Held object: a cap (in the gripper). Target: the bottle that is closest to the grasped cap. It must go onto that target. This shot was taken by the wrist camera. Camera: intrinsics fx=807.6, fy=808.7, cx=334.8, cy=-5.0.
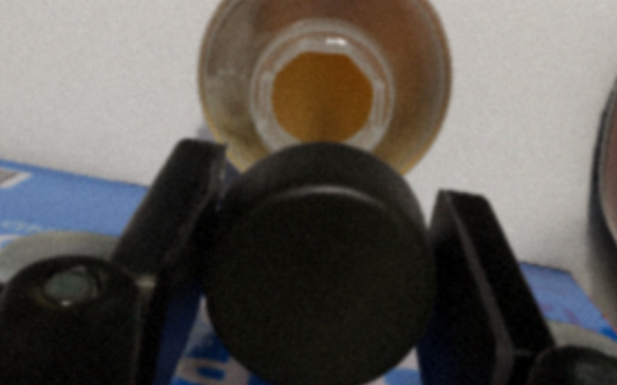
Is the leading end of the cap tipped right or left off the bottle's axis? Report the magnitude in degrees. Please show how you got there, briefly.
Leading end at x=320, y=243
10 mm back along its center line: x=320, y=280
If it were straight, that would be at x=318, y=266
The difference has a component of 1.4 px right
At about 7.87 px/mm, that's 1.4 / 7.87 = 0.2 mm
Its rear end leans asin(0.2 / 10) = 1° that way, so its leading end points left
Answer: 1° left
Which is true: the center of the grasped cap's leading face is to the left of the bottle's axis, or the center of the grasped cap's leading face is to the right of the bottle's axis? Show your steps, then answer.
Leading end at x=320, y=243, bottle at x=321, y=107
Gap along the axis ≈ 35.9 mm
Pushed straight on, it lands at x=324, y=185
Its miss has a component of 3.5 px right
Scale that way ≈ 5.44 px/mm
Offset = 3.5 / 5.44 = 0.6 mm
Answer: Right
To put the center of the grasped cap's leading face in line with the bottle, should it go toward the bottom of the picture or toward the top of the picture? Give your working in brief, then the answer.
Leading end at x=320, y=243, bottle at x=321, y=107
Gap along the axis ≈ 35.9 mm
Pushed straight on, it lands at x=324, y=185
Its miss has a component of 77.7 px toward the bottom of the picture
Scale that way ≈ 5.46 px/mm
Offset = 77.7 / 5.46 = 14.2 mm
Answer: Up
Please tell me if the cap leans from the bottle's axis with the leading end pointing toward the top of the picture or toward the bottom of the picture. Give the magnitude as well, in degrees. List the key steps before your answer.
Leading end at x=320, y=243
10 mm back along its center line: x=320, y=280
If it were straight, that would be at x=318, y=266
The difference has a component of 14.1 px toward the bottom of the picture
At about 7.91 px/mm, that's 14.1 / 7.91 = 1.8 mm
Its rear end leans asin(1.8 / 10) = 10° that way, so its leading end points toward the top of the picture
Answer: 10° up
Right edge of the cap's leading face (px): x=428, y=242
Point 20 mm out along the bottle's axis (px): x=318, y=123
